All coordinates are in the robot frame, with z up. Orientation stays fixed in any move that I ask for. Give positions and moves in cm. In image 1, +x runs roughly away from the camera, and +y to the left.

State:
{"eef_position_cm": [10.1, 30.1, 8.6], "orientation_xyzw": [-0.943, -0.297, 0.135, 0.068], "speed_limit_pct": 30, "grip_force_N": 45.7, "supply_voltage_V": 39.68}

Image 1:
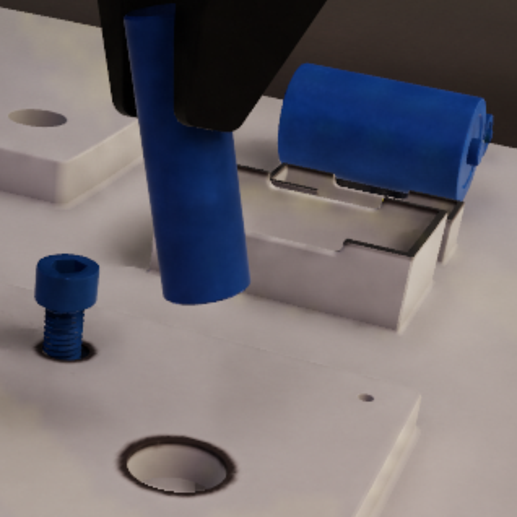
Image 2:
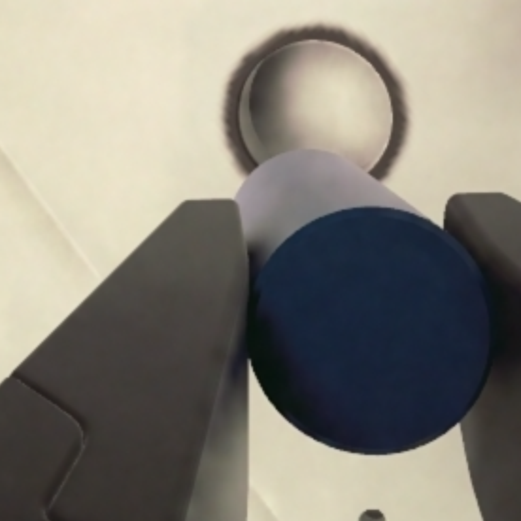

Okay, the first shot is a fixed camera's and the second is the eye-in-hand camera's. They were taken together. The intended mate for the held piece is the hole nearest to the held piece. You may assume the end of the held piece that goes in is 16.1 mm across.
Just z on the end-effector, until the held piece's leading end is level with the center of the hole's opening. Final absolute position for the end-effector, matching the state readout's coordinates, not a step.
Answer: [10.1, 30.1, 5.4]
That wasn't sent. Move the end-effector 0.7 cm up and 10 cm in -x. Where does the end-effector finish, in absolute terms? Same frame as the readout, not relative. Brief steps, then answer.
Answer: Now at [10.1, 30.1, 8.6]
Move by [-10.0, 0.0, 0.7]
x: 10.1 - 10.0 = 0.1
y: 30.1 + 0.0 = 30.1
z: 8.6 + 0.7 = 9.3
Final answer: [0.1, 30.1, 9.3]
